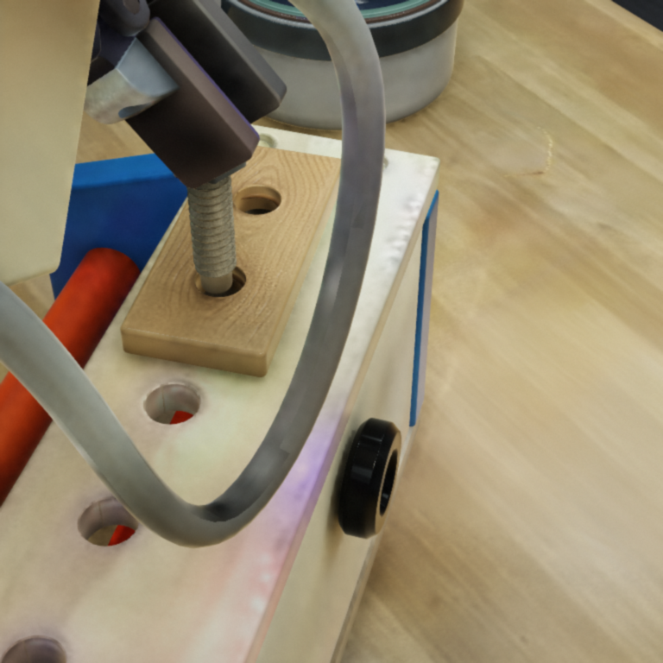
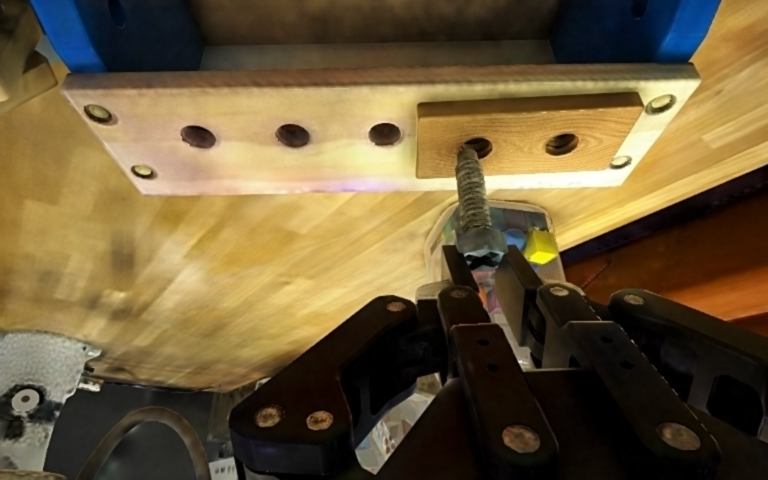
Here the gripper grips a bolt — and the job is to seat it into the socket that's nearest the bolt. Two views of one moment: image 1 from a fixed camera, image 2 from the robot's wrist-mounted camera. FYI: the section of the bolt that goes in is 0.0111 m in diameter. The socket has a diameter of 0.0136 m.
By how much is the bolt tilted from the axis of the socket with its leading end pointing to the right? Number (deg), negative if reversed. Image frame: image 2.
0.8

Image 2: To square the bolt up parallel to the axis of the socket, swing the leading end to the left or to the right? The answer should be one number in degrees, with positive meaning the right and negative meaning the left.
-0.8

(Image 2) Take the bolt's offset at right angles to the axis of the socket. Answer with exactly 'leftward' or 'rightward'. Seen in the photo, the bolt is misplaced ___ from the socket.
leftward

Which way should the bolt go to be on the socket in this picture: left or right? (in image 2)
right
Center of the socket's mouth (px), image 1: (220, 279)
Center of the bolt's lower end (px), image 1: (216, 284)
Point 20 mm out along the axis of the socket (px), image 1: (216, 222)
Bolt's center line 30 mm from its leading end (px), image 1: (210, 197)
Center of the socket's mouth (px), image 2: (476, 149)
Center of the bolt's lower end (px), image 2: (466, 154)
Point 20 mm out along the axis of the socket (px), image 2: (482, 187)
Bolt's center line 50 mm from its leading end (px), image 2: (480, 259)
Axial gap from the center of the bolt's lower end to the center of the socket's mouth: 1.9 mm
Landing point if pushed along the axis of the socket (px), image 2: (466, 150)
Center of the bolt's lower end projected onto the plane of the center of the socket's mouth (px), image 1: (217, 289)

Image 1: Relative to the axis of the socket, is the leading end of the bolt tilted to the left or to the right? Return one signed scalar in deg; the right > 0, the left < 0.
0.3
